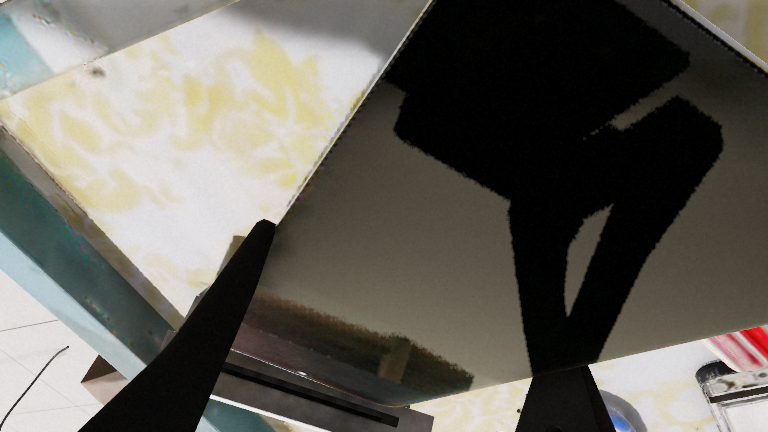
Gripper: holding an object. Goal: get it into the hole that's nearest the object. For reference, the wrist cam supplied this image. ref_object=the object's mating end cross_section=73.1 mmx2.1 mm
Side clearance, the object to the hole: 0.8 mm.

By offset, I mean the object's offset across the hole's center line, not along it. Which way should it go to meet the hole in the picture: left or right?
Right
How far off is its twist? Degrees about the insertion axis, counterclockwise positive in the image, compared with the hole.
-2
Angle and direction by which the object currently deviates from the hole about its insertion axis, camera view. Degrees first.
2° clockwise
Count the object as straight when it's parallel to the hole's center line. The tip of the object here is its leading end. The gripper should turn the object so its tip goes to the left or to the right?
So the tip goes to the right.
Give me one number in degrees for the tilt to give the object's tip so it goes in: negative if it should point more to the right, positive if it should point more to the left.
-8°
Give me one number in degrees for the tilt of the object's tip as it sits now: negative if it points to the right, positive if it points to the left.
+8°
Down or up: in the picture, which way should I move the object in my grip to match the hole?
down
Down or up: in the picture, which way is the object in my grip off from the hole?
up
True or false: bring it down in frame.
True
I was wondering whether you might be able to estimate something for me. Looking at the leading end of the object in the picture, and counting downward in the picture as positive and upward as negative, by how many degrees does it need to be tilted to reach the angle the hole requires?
-4°
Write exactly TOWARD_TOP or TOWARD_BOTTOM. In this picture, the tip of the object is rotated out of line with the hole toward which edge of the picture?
TOWARD_BOTTOM
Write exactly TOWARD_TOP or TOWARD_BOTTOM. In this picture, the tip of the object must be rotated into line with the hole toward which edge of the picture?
TOWARD_TOP
